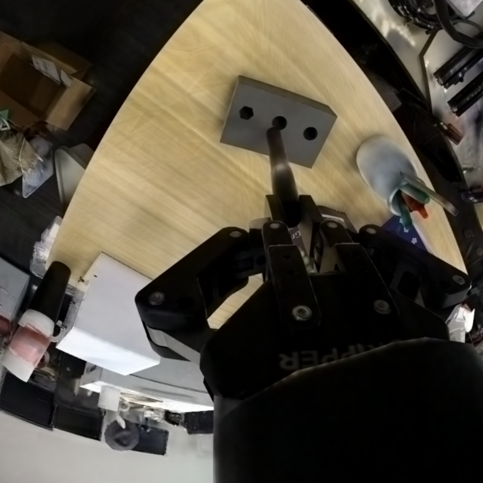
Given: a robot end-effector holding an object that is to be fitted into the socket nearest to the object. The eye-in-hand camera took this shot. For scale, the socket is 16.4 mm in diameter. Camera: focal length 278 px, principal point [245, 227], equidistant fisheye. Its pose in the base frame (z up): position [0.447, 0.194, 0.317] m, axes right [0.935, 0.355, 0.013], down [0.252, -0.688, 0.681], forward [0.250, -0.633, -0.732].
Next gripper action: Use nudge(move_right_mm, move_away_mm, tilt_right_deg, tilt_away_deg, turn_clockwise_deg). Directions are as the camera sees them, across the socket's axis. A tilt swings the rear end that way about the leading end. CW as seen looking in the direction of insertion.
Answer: nudge(9.0, 0.0, 1, 2, 0)

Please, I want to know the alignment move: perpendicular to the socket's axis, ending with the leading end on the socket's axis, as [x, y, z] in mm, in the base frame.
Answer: [7.0, 5.6, 0.0]

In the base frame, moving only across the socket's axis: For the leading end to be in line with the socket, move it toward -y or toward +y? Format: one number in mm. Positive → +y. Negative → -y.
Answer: 5.6

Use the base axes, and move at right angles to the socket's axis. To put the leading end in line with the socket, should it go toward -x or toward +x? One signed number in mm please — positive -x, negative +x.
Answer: -7.0

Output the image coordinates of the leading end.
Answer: [273, 133]

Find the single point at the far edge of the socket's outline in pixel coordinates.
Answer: [281, 129]

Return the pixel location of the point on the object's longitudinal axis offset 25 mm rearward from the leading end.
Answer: [275, 143]

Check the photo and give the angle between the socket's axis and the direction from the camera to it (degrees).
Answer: 23

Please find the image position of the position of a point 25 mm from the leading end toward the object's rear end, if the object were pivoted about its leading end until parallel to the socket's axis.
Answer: [276, 144]

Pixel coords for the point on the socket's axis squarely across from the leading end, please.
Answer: [282, 131]
